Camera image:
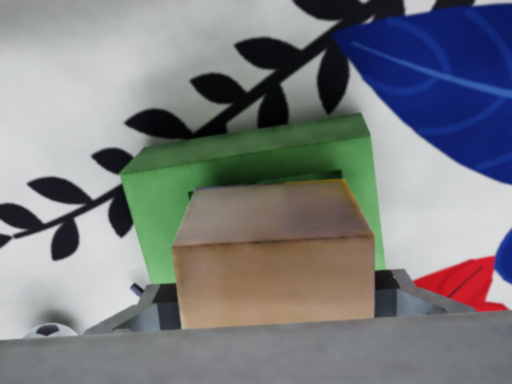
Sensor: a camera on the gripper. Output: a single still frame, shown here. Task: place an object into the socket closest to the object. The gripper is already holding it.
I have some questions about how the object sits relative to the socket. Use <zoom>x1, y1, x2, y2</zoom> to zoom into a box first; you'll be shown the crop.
<zoom>150, 104, 430, 384</zoom>
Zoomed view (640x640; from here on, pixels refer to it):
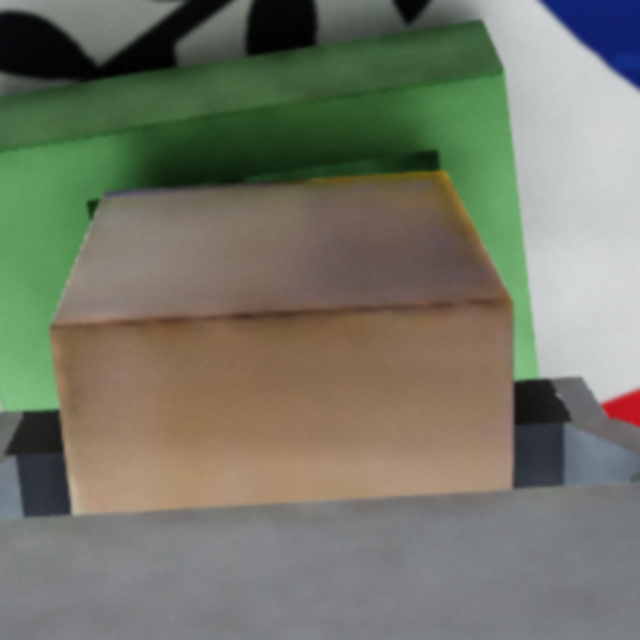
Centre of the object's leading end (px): (283, 337)
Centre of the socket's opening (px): (289, 334)
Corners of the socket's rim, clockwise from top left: (85, 200), (438, 149), (481, 460), (158, 496)
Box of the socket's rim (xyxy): [85, 149, 481, 496]
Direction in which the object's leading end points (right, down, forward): [0.01, -0.31, 0.95]
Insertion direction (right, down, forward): [0.08, -0.37, 0.93]
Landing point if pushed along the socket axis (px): (285, 321)
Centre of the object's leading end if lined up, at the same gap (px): (287, 351)

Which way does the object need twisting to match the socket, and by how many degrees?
Counterclockwise, 7°

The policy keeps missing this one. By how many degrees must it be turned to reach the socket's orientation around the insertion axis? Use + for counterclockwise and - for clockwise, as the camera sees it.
7°

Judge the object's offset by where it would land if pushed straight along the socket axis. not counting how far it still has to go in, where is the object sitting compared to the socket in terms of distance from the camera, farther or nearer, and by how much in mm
nearer, 3 mm

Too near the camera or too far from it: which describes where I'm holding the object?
Too near the camera.

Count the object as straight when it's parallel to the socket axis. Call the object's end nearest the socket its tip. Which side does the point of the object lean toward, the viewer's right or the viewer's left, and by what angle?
The viewer's left, 4°

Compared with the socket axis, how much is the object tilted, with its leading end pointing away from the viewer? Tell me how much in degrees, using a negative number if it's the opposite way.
4

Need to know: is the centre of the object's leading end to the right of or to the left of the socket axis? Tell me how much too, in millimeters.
Left, 1 mm
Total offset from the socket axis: 3 mm
